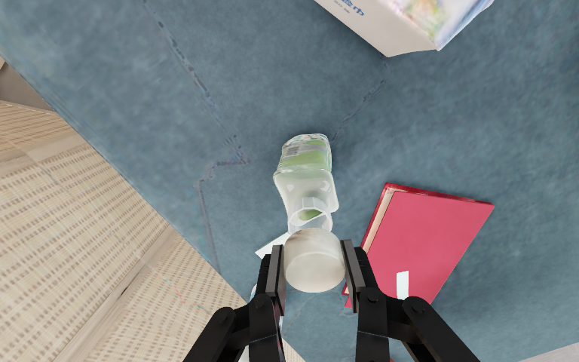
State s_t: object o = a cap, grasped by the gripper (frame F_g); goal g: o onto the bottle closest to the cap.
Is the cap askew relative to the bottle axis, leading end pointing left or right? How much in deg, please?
0°

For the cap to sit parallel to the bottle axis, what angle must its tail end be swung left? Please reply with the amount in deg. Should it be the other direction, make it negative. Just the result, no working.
0

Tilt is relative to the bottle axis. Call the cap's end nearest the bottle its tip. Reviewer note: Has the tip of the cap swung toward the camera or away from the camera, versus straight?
The tip has swung 7° toward the camera.

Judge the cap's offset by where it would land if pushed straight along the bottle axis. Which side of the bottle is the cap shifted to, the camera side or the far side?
The far side, 6.5 mm.

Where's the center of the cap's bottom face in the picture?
[312, 249]

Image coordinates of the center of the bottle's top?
[309, 226]

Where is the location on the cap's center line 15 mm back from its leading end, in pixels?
[314, 267]

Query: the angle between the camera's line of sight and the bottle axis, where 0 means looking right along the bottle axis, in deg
35

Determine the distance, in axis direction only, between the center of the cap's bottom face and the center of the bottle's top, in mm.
17.9

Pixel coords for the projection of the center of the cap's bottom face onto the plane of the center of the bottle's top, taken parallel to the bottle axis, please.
[310, 233]

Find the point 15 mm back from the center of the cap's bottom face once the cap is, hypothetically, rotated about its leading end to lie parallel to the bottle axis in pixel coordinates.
[313, 265]

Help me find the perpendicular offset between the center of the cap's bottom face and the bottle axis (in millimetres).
6.5
